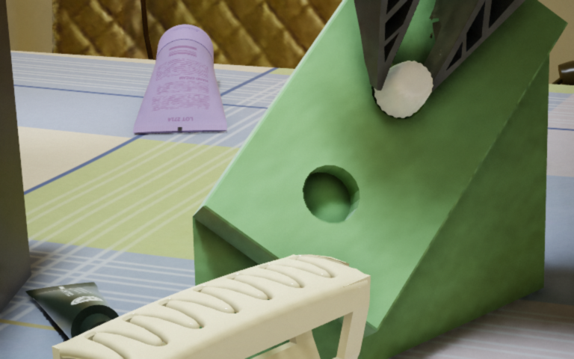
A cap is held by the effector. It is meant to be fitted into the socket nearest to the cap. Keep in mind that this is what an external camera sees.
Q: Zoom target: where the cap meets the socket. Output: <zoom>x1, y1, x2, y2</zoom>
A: <zoom>340, 30, 450, 140</zoom>
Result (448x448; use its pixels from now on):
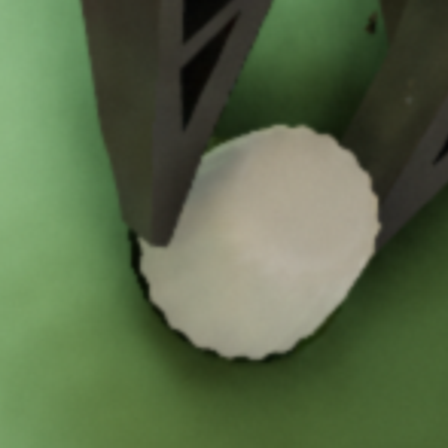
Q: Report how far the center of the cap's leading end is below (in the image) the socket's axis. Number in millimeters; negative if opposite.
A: 1
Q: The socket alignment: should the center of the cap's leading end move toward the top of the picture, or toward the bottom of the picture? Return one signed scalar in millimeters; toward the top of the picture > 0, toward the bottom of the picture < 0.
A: 1
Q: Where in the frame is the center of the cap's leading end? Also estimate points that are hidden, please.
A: (237, 258)
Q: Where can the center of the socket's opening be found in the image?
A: (240, 249)
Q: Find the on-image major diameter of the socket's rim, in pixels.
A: 236
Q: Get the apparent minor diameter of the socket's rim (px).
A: 209
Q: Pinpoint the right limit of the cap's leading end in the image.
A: (337, 267)
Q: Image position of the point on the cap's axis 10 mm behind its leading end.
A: (285, 218)
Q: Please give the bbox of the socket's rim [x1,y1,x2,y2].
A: [130, 137, 350, 362]
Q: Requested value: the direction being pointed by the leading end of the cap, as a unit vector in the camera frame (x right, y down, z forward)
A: [-0.28, 0.23, 0.93]
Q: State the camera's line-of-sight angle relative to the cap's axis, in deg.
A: 26
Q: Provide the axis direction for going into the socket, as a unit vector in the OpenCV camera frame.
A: [-0.28, 0.25, 0.93]
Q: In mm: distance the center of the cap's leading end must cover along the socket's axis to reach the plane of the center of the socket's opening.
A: 2 mm
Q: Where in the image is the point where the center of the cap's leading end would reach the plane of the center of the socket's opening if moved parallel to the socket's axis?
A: (228, 266)
